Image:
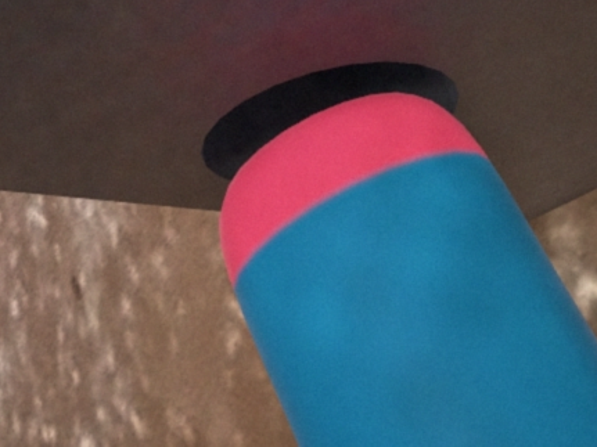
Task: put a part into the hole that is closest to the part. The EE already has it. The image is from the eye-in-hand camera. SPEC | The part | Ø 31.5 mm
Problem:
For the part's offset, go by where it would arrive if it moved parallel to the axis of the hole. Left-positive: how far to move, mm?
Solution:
-1.3 mm
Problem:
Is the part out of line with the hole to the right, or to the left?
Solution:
left
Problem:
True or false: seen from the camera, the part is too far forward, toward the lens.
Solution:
True
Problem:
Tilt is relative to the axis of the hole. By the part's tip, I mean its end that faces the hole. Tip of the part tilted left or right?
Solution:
Left
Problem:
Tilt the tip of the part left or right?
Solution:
Right
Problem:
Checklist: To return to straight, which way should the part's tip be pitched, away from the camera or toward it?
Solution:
The tip should be pitched 2° toward the camera.
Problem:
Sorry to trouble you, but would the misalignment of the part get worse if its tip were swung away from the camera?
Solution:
Yes
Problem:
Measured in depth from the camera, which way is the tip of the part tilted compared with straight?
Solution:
Away from the camera
